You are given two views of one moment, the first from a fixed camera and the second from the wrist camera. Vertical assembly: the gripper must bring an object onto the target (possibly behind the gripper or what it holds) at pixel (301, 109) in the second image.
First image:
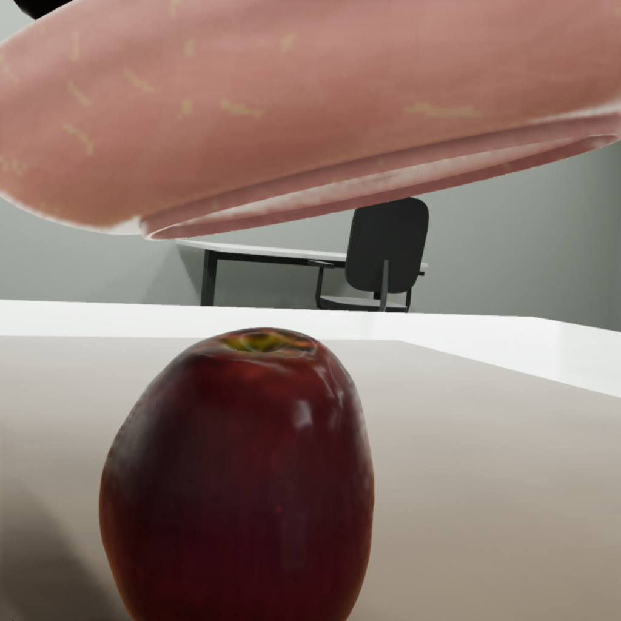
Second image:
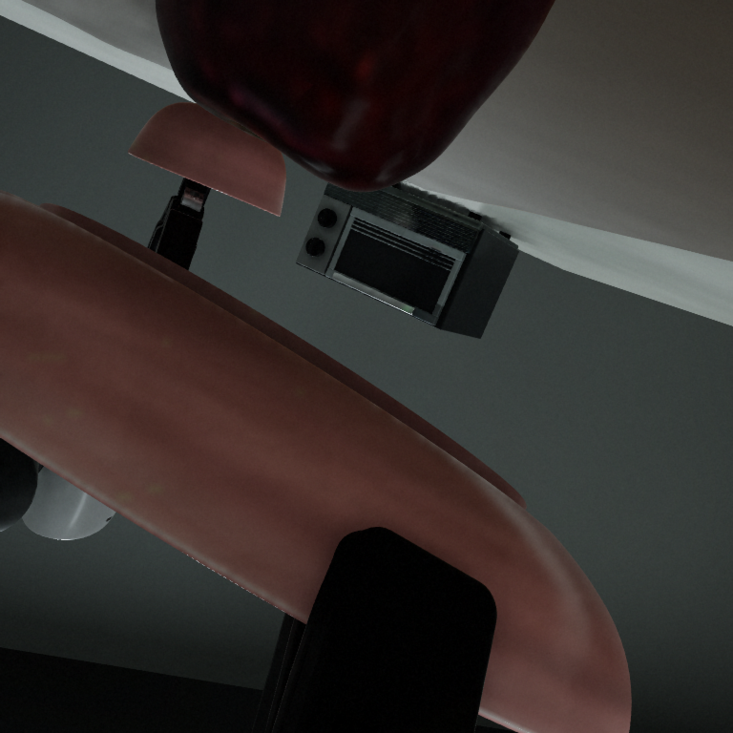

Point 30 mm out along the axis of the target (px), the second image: [245, 252]
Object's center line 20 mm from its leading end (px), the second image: [239, 439]
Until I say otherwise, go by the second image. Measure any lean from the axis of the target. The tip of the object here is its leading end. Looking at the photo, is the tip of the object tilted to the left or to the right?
To the right.
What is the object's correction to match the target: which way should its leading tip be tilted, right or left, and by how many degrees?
Left, 10.5 degrees
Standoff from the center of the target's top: 51 mm
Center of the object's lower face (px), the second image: [287, 363]
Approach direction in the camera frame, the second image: [0.39, -0.91, -0.14]
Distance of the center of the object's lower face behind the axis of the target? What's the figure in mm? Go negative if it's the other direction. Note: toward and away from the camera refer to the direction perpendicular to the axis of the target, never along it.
18
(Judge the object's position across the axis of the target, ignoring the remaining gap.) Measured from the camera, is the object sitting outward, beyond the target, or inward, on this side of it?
Outward
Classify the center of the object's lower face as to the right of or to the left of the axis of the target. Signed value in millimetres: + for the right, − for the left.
17
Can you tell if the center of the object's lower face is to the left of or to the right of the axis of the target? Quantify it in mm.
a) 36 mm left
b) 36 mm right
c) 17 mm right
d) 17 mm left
c
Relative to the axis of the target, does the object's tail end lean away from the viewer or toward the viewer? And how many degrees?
13.9 degrees toward
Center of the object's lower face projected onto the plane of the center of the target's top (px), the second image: [374, 150]
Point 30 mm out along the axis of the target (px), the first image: [276, 264]
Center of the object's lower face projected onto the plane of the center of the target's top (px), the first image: [356, 383]
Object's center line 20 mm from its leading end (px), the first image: [361, 117]
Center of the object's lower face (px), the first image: [376, 193]
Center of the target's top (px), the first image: [265, 375]
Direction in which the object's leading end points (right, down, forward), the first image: [0.20, 0.98, 0.08]
